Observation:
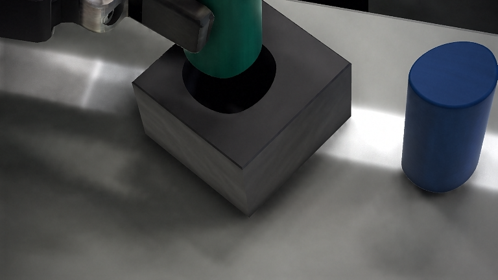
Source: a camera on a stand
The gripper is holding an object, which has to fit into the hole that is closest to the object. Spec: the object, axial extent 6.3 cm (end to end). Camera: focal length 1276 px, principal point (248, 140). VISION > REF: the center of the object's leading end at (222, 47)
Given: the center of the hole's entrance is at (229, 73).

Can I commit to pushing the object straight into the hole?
No. Tilt the object's rear end 3 degrees left and 3 degrees toward the camera, pivoting on its leading end. Move the object 7 mm toward the camera. Then push it straight in.
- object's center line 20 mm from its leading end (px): (220, 10)
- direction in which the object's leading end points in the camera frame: [0.02, 0.55, 0.83]
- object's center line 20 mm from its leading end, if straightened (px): (217, 14)
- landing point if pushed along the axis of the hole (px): (224, 56)
